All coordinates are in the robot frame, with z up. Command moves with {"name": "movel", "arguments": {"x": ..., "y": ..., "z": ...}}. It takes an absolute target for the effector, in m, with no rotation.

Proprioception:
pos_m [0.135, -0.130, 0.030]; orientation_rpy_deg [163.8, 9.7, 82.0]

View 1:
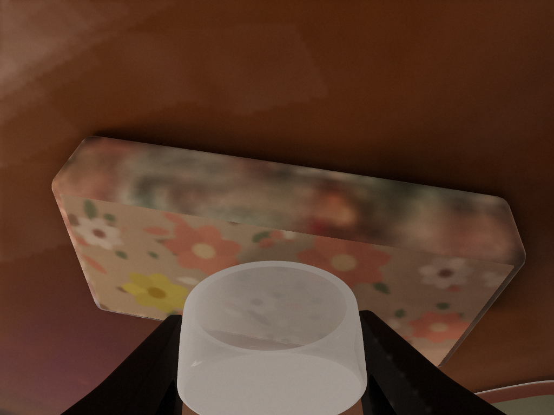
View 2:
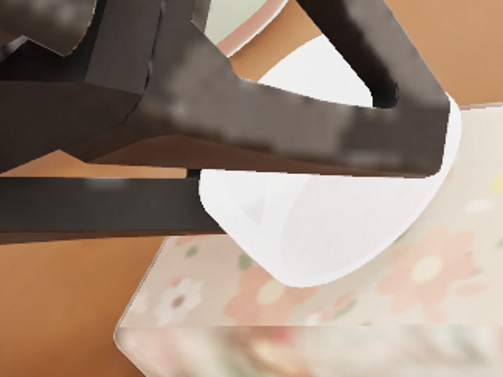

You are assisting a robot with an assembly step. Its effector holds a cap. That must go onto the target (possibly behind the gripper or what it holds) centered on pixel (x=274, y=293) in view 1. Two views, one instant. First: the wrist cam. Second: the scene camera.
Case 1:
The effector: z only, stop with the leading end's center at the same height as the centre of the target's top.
{"name": "movel", "arguments": {"x": 0.135, "y": -0.130, "z": 0.025}}
